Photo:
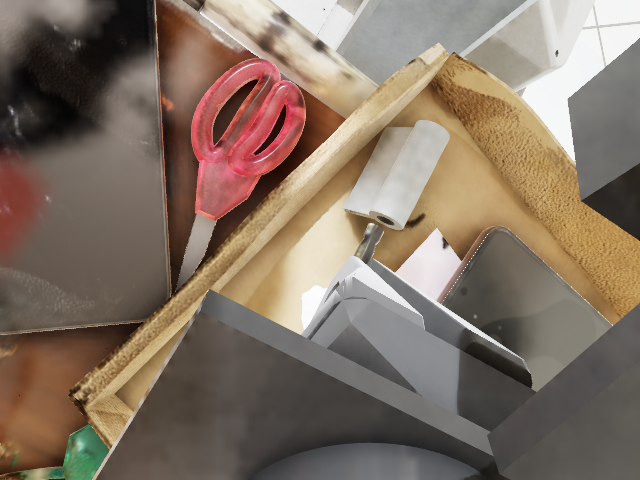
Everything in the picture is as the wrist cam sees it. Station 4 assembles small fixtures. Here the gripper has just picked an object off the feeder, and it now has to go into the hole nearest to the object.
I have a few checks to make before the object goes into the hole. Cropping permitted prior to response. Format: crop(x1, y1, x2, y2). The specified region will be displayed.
crop(330, 190, 430, 290)
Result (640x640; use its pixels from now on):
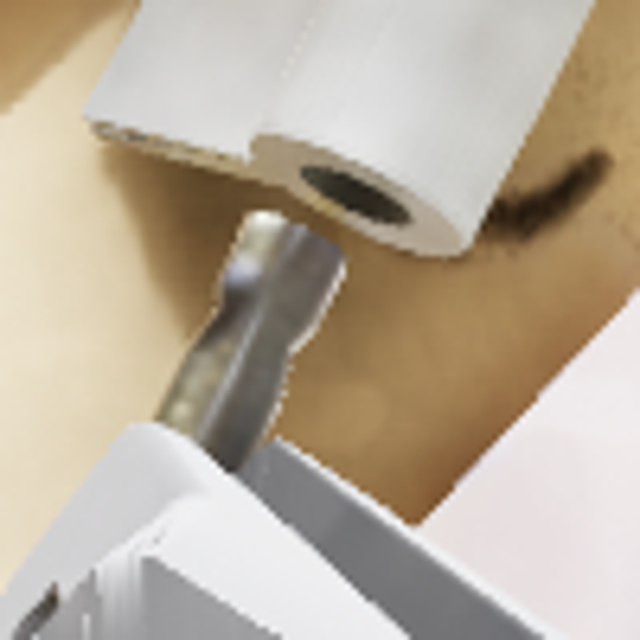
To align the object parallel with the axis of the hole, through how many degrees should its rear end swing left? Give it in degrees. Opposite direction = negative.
1
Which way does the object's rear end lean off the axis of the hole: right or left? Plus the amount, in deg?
Right, 1°
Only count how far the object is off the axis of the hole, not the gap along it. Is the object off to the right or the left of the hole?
It's off to the left.
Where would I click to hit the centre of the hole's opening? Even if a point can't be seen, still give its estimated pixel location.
(356,196)
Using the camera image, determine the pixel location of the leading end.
(302,230)
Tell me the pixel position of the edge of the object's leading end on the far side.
(296,242)
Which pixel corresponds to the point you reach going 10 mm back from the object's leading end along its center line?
(228,376)
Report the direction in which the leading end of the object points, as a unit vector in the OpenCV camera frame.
[0.46, -0.87, 0.18]
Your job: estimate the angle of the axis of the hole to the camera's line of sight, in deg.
75°
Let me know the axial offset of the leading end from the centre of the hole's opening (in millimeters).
3.9 mm
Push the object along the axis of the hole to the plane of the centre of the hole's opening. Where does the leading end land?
(331,174)
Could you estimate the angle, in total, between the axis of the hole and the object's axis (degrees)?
1°
